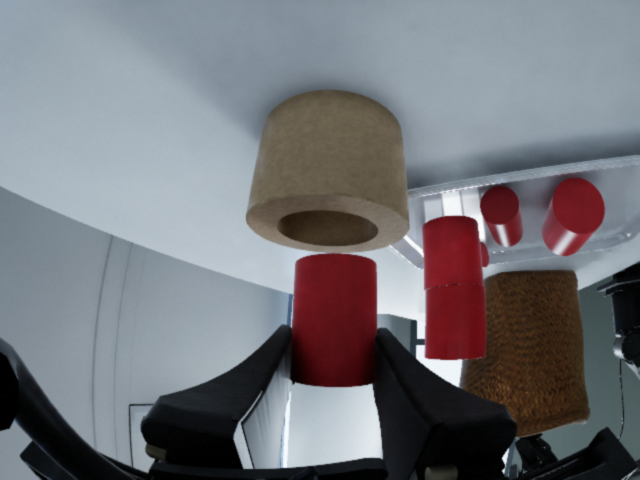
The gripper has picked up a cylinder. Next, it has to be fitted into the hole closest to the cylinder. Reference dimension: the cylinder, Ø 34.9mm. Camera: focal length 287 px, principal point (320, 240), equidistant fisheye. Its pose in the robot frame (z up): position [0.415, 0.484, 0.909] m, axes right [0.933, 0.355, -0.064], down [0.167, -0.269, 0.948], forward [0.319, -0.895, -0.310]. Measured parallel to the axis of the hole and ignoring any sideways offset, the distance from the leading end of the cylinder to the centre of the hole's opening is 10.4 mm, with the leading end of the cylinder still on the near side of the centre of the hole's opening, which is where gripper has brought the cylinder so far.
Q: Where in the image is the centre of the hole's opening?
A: (327, 231)

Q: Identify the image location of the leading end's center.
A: (335, 264)

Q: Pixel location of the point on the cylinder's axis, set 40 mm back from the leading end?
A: (333, 359)

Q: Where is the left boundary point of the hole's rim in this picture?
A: (276, 228)

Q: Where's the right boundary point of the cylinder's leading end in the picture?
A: (376, 265)

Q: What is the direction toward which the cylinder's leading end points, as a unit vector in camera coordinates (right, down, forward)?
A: [0.03, -0.94, 0.33]

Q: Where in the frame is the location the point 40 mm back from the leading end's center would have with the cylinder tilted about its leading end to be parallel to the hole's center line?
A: (330, 358)

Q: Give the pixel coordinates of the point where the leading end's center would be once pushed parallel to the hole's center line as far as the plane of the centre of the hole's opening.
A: (337, 241)

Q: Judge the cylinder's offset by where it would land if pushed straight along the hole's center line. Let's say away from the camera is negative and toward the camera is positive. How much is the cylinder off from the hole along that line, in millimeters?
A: -13 mm

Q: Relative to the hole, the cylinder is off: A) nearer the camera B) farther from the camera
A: B

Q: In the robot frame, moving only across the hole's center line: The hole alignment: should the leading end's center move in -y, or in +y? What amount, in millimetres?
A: +y, 10 mm

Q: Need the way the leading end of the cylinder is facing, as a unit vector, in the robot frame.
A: [-0.02, -0.03, -1.00]

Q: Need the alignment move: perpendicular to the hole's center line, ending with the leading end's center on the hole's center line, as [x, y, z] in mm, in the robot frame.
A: [-8.8, 10.2, 0.0]

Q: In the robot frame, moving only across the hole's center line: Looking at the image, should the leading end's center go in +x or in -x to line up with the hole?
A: -x

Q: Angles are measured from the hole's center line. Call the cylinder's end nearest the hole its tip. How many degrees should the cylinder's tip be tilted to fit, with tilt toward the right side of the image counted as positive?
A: 2°

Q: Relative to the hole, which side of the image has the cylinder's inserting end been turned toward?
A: Left

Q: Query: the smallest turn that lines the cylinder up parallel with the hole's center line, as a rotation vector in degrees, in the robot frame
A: [2, -1, 0]
